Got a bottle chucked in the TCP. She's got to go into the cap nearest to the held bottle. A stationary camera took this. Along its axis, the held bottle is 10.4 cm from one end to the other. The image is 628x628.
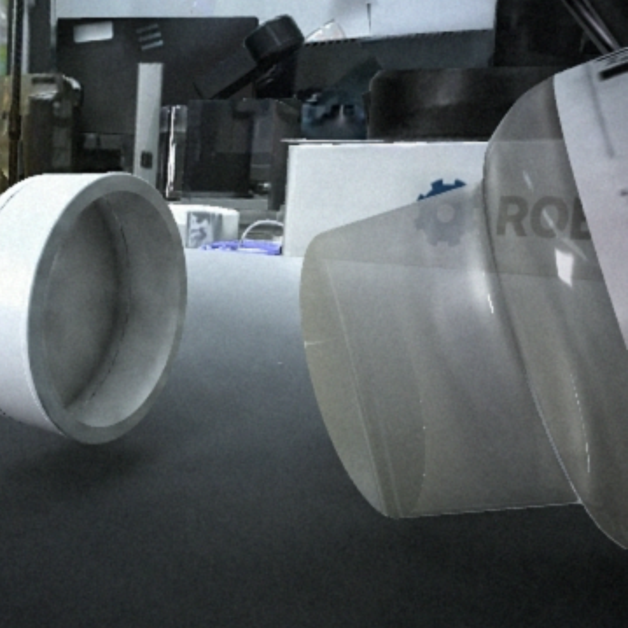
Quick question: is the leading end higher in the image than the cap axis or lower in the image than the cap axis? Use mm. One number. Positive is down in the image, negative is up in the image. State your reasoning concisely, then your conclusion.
Leading end at [367, 369], cap at [118, 310]
Gap along the axis ≈ 35.9 mm
Pushed straight in, it lands at [123, 330]
Its miss has a component of 19.2 px down in the image
Scale that way ≈ 6.72 px/mm
Offset = 19.2 / 6.72 = 2.9 mm
=> +2.9

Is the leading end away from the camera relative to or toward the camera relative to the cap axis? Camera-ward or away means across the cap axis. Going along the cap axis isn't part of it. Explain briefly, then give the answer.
Leading end at [367, 369], cap at [118, 310]
Gap along the axis ≈ 35.9 mm
Pushed straight in, it lands at [123, 330]
Its miss has a component of 8.0 px away from the camera
Scale that way ≈ 3.78 px/mm
Offset = 8.0 / 3.78 = 2.1 mm
=> away

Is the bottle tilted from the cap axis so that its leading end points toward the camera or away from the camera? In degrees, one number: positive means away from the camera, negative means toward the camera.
+3

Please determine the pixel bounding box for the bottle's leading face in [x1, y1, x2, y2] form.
[299, 232, 424, 517]

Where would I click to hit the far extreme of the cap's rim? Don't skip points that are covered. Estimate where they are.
[177, 319]

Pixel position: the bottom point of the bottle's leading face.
[401, 517]

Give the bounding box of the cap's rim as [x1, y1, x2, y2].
[40, 190, 179, 427]

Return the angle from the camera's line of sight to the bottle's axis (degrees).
71

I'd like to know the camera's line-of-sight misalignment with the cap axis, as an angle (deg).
56

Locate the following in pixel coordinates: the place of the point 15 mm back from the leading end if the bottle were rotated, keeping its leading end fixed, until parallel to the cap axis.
[507, 391]
